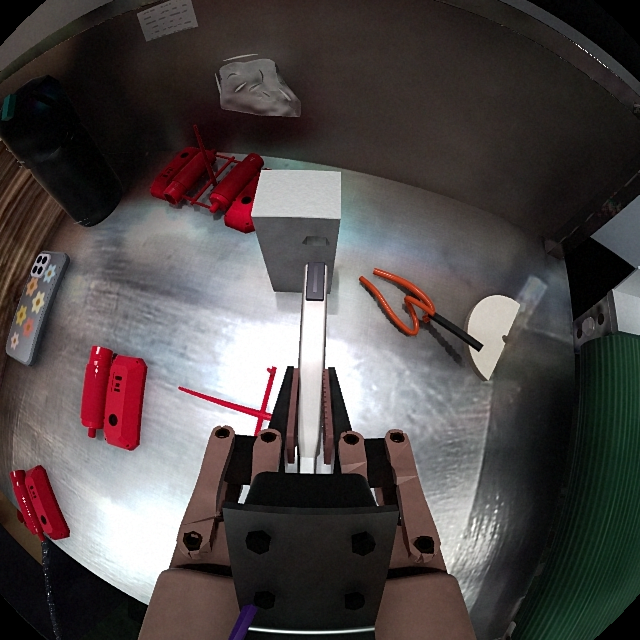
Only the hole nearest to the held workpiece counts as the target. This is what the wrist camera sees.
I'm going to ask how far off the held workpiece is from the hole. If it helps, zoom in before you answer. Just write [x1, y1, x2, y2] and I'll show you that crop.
[220, 230, 360, 370]
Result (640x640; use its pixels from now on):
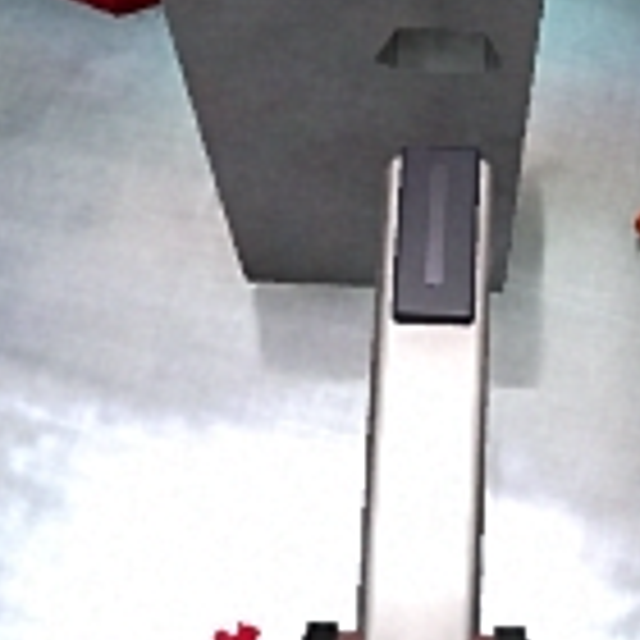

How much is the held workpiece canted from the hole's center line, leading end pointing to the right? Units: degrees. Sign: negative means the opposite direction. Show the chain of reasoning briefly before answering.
Leading end at (439, 157)
50 mm back along its center line: (422, 477)
If it were straight, that would be at (421, 477)
The difference has a component of 1.2 px to the right
At about 7.26 px/mm, that's 1.2 / 7.26 = 0.2 mm
Its rear end leans asin(0.2 / 50) = 0° that way
Answer: 0

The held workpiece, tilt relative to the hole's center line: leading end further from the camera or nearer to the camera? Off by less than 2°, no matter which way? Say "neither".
neither

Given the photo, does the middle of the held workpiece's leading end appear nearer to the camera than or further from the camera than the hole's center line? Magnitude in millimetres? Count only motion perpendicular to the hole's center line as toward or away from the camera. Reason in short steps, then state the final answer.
Leading end at (439, 157), hole at (439, 50)
Gap along the axis ≈ 12.8 mm
Pushed straight in, it lands at (443, 86)
Its miss has a component of 35.5 px further from the camera
Scale that way ≈ 3.52 px/mm
Offset = 35.5 / 3.52 = 10.1 mm
Answer: further, 10.1 mm
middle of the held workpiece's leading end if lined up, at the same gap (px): (434, 124)
